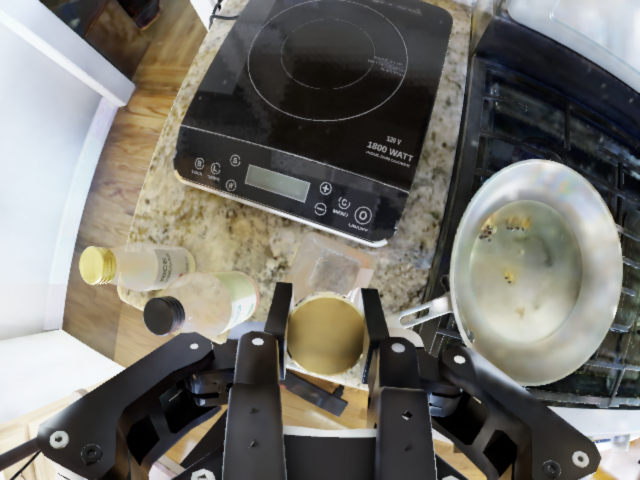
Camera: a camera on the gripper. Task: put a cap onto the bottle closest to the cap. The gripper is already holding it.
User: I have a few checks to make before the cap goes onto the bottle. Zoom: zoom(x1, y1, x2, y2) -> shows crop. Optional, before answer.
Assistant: zoom(240, 240, 430, 430)
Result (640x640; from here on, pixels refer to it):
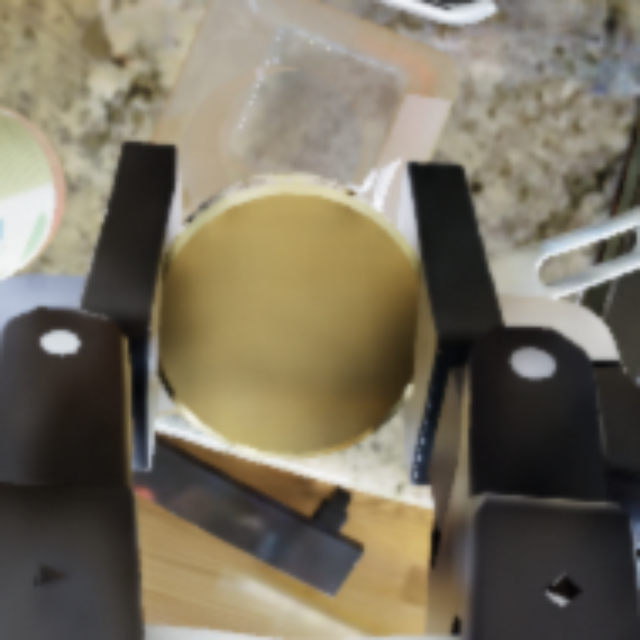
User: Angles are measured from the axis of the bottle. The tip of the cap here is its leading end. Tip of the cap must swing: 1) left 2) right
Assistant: 2
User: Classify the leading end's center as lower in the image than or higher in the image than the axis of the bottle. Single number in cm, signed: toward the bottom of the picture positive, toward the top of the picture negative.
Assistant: 1.6
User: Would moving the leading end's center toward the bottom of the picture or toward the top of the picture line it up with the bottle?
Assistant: Up
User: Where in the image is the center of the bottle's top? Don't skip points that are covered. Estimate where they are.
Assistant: (274, 159)
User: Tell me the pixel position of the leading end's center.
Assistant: (286, 298)
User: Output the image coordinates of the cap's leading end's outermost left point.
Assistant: (159, 297)
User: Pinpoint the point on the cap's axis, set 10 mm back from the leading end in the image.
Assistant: (289, 314)
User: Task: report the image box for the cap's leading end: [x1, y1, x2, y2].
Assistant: [160, 173, 412, 418]
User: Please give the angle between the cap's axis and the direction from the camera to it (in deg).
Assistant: 11.0
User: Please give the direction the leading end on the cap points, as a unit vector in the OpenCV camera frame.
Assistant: [-0.01, 0.08, 1.00]
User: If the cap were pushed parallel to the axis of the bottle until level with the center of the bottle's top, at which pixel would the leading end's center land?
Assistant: (292, 278)
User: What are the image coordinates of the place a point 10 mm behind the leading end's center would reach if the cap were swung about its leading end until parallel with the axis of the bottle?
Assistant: (282, 315)
